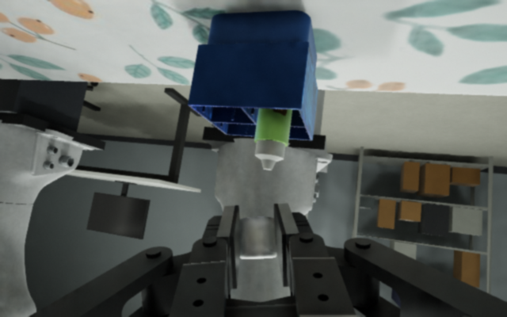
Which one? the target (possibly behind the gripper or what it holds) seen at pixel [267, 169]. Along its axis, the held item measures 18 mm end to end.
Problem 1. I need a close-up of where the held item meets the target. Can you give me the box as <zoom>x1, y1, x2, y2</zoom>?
<zoom>190, 110, 350, 270</zoom>
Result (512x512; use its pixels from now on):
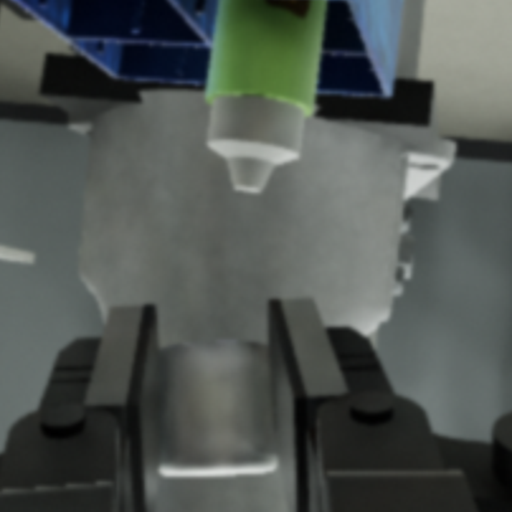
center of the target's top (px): [247, 189]
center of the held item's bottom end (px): [213, 349]
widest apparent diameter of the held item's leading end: 114 px
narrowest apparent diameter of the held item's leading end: 18 px
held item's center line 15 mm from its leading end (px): [217, 450]
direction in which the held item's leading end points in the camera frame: [-0.04, -0.94, 0.33]
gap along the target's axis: 26.0 mm
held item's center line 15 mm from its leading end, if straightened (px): [199, 448]
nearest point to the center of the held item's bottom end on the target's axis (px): [226, 351]

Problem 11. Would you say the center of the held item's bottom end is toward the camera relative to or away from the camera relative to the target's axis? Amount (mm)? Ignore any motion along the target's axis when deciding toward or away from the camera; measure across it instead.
Hard to tell from this view: somewhere between 4.0 mm toward and 9.0 mm away. I'd look again from closer, or from another side.

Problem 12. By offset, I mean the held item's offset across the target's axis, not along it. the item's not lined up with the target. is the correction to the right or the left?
to the right

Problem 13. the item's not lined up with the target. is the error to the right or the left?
to the left

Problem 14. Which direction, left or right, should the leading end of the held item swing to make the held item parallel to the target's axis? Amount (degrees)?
right, 10°

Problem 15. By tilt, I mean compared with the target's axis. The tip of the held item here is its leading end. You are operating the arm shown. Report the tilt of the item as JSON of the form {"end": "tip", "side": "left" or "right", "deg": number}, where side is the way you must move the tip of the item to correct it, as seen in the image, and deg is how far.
{"end": "tip", "side": "right", "deg": 10}

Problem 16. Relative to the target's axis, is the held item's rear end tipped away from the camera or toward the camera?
toward

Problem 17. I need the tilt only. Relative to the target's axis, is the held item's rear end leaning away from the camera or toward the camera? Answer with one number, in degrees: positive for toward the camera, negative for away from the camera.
10
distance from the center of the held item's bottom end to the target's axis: 3.2 mm
